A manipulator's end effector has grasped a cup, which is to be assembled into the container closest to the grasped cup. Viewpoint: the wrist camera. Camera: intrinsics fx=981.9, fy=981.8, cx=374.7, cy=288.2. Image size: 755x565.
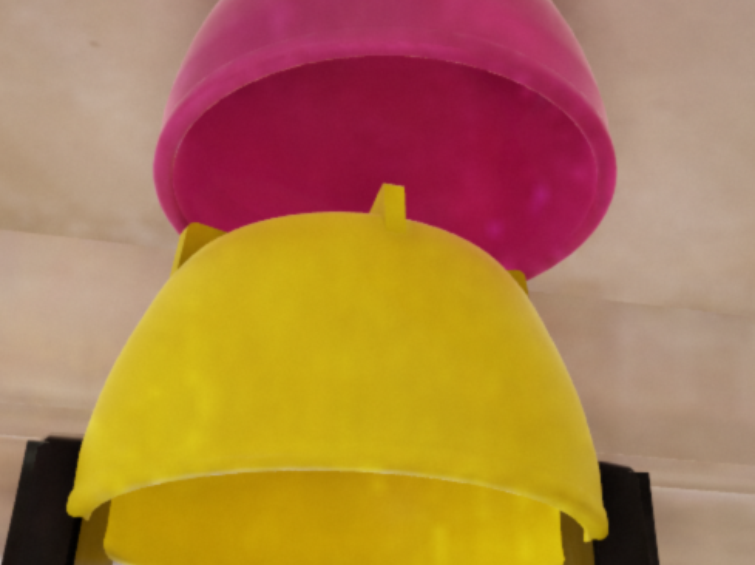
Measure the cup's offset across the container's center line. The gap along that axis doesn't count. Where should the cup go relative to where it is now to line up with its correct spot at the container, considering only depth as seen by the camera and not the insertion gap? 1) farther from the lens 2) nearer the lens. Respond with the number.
2
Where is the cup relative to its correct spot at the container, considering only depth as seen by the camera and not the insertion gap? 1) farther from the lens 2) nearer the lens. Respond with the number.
1
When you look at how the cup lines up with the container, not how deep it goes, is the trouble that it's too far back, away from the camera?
Yes
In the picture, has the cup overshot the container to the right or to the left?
It has overshot to the left.
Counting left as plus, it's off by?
4 mm
